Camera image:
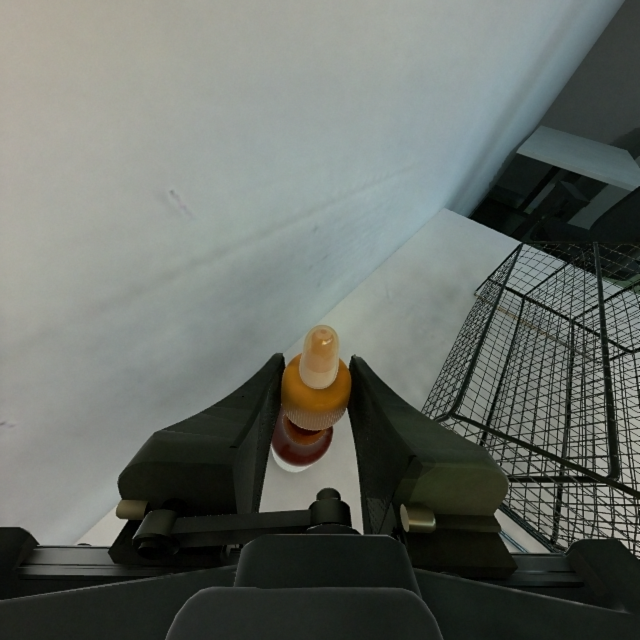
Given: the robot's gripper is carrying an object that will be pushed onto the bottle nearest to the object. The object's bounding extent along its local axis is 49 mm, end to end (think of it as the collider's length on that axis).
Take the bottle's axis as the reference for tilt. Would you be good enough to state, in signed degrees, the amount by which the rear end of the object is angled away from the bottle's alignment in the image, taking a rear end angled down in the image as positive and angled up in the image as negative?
-9°
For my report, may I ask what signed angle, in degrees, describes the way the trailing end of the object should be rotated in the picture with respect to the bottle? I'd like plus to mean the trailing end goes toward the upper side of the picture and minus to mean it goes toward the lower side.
-9°
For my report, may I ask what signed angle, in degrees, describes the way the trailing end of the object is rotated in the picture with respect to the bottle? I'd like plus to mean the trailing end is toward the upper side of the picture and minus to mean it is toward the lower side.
+9°
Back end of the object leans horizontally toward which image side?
Left
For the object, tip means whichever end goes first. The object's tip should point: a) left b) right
a
